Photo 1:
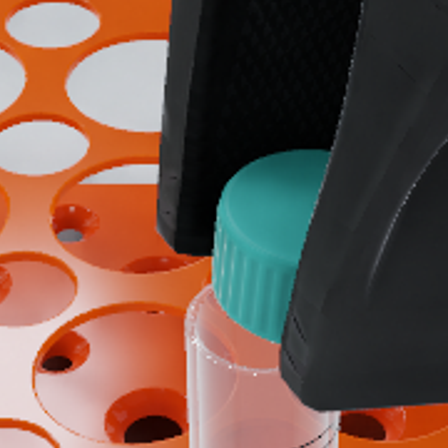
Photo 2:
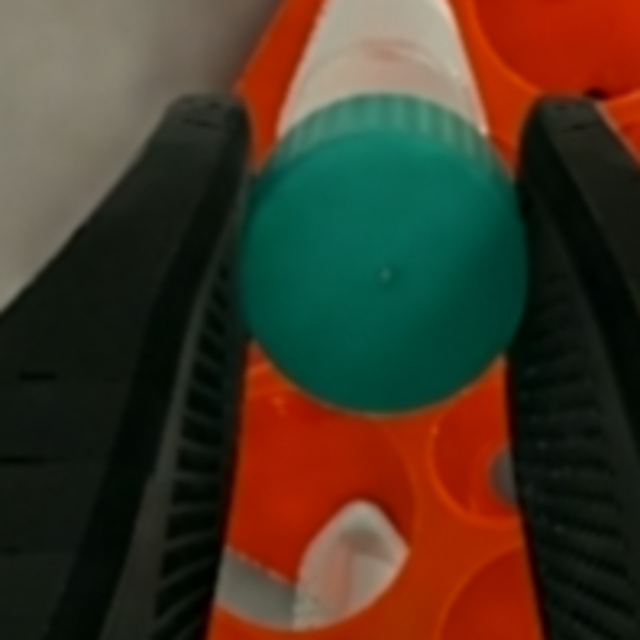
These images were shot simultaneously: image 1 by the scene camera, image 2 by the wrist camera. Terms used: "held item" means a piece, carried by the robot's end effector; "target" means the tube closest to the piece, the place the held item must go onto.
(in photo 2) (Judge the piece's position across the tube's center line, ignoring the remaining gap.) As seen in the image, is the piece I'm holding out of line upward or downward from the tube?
downward
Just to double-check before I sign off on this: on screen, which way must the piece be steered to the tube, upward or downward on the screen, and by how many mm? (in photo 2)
Upward, 5.9 mm
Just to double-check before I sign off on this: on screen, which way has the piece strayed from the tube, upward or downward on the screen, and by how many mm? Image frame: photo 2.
Downward, 5.9 mm
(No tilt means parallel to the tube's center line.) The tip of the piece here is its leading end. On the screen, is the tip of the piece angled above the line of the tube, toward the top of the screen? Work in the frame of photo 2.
Yes
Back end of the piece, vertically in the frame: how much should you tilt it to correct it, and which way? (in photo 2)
4°, up
